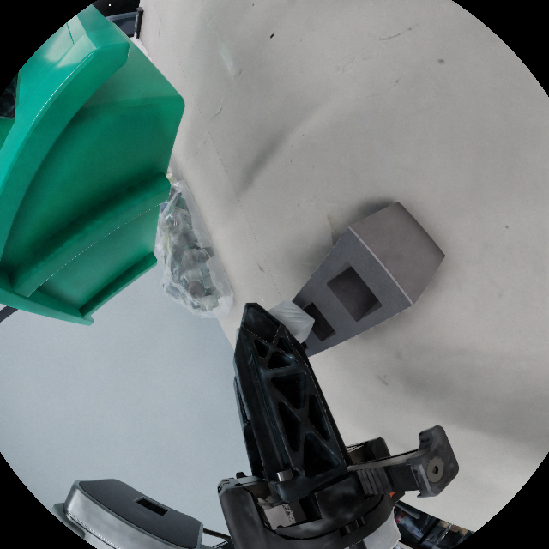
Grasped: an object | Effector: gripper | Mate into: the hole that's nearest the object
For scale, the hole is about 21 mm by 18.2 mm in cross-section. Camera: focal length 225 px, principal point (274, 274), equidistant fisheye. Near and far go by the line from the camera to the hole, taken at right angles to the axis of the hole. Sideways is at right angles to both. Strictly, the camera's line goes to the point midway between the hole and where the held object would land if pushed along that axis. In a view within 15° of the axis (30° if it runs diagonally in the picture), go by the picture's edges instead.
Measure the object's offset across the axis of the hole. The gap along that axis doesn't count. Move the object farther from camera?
No
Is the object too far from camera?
Yes
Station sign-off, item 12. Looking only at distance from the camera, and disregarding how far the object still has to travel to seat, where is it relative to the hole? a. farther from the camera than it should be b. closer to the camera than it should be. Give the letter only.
a
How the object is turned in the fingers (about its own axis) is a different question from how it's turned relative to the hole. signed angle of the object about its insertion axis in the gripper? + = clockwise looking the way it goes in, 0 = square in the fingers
-6°
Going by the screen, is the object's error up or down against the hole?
The error is up on the screen.
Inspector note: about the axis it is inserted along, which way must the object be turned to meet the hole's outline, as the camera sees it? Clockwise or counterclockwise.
clockwise
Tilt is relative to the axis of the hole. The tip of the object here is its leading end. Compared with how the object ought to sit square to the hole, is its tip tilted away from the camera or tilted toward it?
Away from the camera
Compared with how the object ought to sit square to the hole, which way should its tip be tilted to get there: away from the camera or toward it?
Toward it
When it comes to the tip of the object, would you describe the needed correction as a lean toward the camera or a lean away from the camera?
Toward
